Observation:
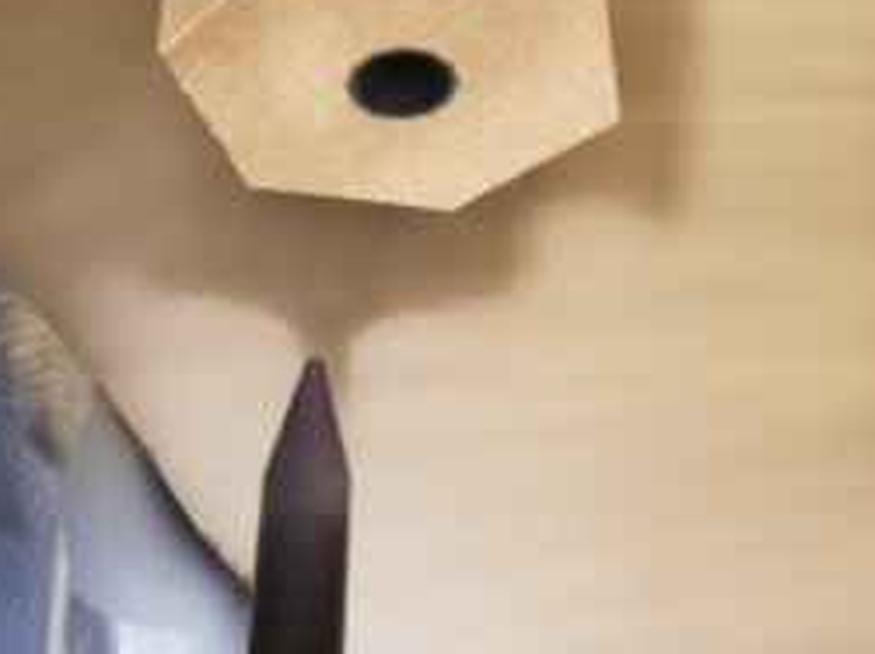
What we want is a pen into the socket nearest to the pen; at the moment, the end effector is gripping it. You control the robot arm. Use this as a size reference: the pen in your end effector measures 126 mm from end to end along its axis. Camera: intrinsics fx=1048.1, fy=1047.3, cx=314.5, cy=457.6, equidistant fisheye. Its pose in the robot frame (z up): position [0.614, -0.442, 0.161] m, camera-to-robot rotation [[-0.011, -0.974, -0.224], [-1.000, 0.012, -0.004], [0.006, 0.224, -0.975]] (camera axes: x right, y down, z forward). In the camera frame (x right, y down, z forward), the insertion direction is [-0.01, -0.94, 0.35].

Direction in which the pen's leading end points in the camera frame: [0.06, -0.95, 0.30]
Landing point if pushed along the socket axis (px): [311, 115]
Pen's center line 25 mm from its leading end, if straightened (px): [317, 598]
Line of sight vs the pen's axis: 67°
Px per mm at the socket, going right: 8.8
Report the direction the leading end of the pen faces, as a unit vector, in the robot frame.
[0.86, -0.07, -0.50]
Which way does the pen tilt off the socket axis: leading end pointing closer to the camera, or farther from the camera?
Closer
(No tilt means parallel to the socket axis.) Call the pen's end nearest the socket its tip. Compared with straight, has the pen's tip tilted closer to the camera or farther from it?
Closer to the camera.
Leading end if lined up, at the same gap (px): [420, 335]
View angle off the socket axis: 49°
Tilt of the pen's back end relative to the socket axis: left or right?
Left
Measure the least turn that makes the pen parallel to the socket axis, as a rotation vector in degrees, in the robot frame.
[2, 3, 4]
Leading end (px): [314, 361]
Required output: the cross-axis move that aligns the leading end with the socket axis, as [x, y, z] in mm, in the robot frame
[3.1, -10.4, 4.7]
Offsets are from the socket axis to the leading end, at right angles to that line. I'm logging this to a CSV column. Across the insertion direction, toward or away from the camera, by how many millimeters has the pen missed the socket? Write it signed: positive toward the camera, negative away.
-5
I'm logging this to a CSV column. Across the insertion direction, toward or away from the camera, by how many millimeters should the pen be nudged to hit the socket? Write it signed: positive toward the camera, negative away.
5
